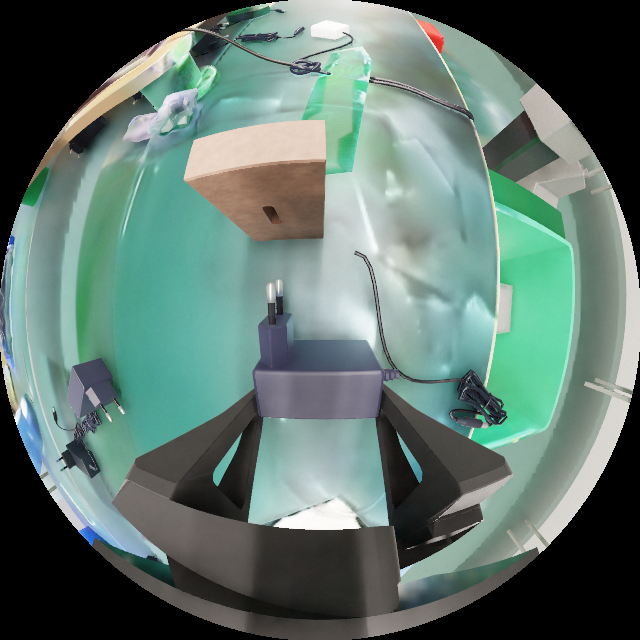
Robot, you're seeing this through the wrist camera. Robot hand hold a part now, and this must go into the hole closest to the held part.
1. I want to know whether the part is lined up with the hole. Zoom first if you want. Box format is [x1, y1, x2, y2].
[90, 140, 430, 480]
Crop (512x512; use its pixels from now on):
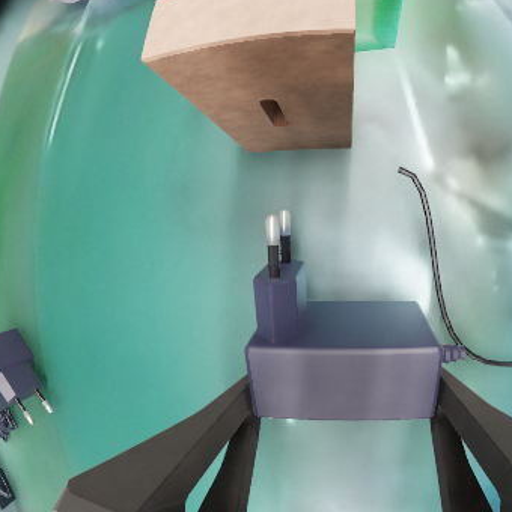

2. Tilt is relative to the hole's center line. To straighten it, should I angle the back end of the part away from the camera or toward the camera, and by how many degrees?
Toward the camera, 10 degrees

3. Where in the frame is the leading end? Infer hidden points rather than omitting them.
(278, 211)

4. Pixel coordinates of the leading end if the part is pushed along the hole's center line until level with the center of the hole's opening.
(280, 119)

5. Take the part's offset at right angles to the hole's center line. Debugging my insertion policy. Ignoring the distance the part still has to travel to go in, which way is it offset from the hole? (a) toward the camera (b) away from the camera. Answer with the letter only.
b

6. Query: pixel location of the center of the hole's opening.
(275, 114)

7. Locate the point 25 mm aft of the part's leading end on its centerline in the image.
(281, 286)

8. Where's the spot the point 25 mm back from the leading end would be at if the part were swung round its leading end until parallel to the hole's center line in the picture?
(279, 289)

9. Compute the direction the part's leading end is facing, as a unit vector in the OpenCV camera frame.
[0.00, -0.97, -0.26]

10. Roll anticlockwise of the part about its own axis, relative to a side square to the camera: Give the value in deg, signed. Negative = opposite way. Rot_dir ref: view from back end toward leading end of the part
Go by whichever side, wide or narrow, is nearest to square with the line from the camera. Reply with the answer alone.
12

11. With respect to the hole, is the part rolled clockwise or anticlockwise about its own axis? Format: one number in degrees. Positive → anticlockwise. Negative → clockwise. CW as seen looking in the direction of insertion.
0
